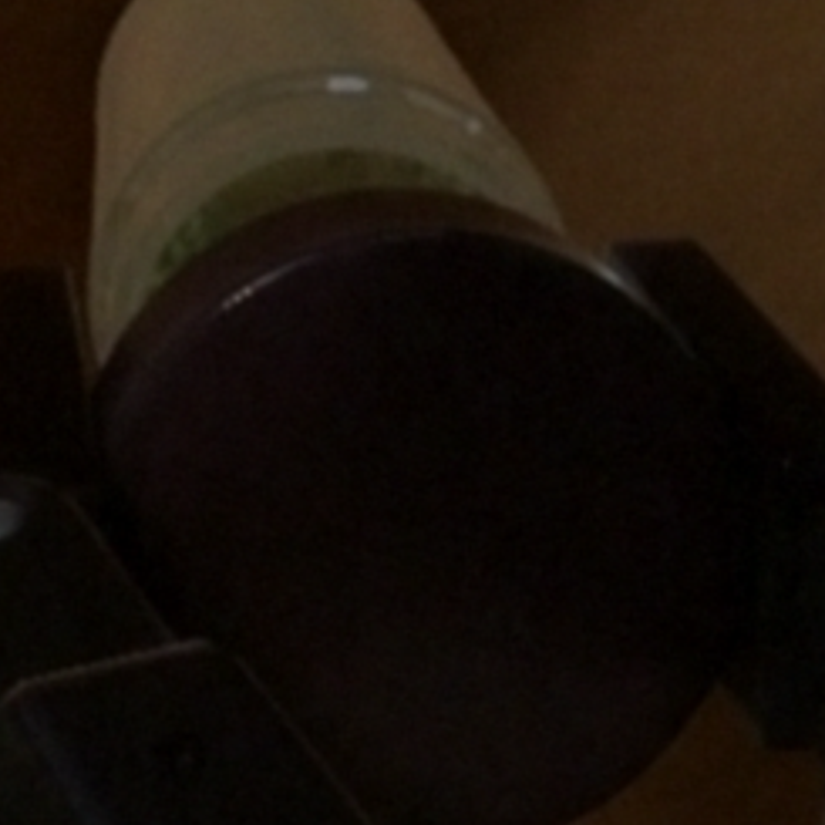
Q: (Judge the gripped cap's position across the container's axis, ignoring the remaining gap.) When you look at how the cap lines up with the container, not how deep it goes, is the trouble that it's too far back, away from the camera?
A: Yes
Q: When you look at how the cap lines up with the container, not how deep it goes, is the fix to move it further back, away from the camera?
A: No
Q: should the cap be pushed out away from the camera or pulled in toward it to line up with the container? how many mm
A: pulled in toward the camera, 2.0 mm
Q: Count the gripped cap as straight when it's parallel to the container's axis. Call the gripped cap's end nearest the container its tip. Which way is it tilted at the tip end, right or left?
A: left
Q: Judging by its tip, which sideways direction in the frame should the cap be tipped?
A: Right
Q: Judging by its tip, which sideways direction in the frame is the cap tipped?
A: Left
